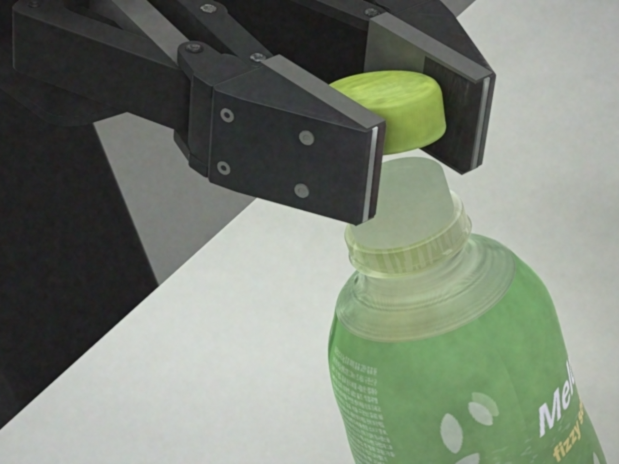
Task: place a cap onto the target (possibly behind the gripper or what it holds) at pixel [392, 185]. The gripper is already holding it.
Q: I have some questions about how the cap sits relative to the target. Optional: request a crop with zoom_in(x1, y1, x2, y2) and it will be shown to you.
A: zoom_in(280, 40, 510, 270)
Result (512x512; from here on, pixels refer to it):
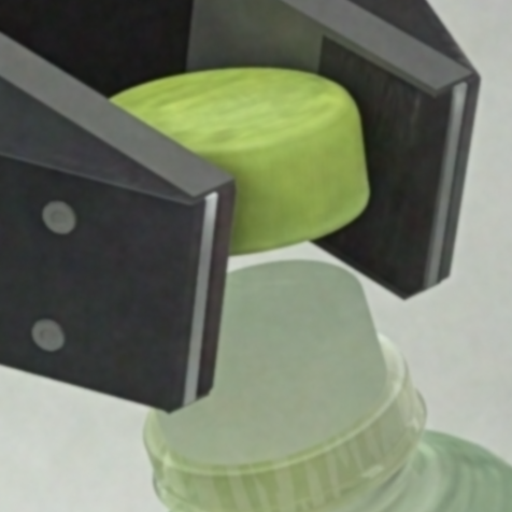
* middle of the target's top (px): (249, 322)
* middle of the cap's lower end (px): (227, 209)
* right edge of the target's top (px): (363, 286)
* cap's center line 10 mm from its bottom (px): (217, 121)
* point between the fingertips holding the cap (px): (322, 241)
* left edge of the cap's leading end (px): (85, 228)
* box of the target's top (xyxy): [136, 259, 365, 389]
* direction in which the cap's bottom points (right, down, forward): [0.12, 0.92, 0.37]
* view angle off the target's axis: 61°
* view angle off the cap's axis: 71°
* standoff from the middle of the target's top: 13.7 mm
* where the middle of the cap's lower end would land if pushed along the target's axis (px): (260, 315)
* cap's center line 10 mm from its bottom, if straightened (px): (201, 130)

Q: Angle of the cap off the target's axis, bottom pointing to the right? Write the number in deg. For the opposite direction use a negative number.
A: -11

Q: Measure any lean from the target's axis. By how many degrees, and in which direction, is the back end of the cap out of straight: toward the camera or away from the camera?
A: 8°, away from the camera

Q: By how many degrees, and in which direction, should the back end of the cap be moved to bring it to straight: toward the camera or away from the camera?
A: 8°, toward the camera

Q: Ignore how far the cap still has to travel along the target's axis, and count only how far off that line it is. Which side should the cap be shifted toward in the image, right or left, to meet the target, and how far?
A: Left, 1.4 mm

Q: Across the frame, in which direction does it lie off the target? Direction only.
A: right

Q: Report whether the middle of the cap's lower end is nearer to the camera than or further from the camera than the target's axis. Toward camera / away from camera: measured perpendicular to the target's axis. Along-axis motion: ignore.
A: further
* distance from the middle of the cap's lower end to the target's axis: 1.7 mm
